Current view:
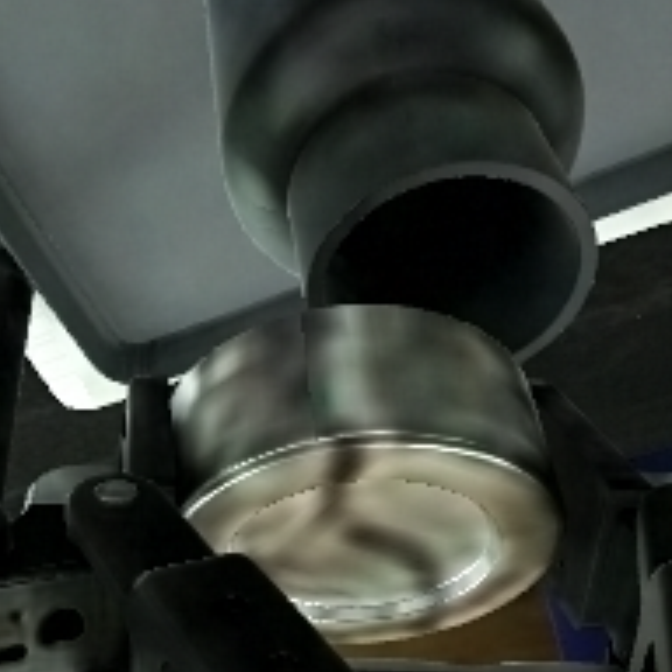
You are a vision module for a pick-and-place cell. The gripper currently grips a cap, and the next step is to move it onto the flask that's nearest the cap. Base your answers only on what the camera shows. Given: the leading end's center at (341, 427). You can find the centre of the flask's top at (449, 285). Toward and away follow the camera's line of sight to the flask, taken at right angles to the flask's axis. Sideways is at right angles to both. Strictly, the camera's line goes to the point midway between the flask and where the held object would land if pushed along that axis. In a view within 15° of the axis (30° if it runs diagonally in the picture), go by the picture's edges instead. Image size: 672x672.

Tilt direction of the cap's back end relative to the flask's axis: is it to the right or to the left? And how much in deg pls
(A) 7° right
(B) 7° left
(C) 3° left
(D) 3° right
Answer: C
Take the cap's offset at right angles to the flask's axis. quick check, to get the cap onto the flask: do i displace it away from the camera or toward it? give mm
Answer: toward the camera, 2 mm
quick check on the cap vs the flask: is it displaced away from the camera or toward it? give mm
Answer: away from the camera, 2 mm
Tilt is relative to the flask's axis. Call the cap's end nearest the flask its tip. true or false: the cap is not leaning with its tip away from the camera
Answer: true
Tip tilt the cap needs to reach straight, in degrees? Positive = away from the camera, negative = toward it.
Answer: +6°
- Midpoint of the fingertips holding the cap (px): (328, 422)
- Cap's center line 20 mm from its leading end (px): (358, 537)
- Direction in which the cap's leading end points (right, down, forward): [0.03, -0.75, 0.66]
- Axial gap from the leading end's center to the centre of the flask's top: 24 mm
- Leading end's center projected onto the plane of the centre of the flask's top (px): (321, 328)
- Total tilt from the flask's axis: 7°
